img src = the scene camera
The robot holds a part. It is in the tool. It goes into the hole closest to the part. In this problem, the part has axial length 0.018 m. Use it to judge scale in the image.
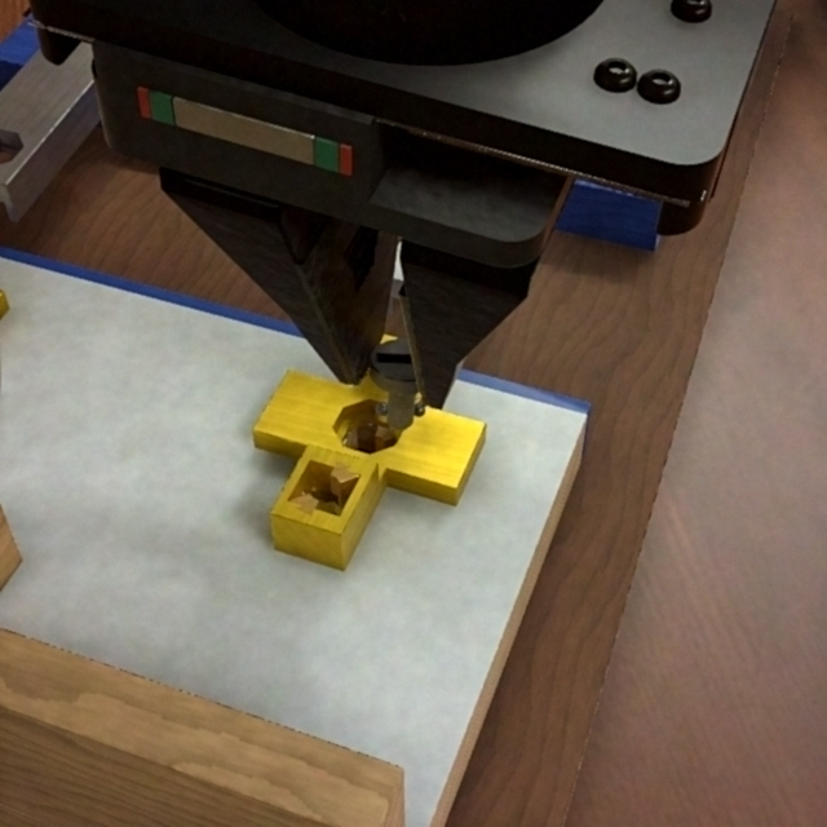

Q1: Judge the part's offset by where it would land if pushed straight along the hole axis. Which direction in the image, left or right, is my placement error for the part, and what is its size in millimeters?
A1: Right, 7 mm
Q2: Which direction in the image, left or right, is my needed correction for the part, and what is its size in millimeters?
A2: Left, 7 mm
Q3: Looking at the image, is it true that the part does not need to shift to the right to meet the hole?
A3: Yes
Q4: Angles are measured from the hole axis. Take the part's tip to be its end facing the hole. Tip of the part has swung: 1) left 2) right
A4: 1
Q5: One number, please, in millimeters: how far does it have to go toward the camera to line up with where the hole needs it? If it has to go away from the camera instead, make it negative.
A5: -3 mm
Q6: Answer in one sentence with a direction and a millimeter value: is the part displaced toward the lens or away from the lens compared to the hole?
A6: It is displaced 3 mm toward the lens.
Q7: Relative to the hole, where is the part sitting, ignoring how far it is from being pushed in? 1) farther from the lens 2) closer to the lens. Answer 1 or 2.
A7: 2
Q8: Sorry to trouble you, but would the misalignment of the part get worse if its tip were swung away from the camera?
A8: No
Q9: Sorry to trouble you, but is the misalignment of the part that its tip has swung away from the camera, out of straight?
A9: No
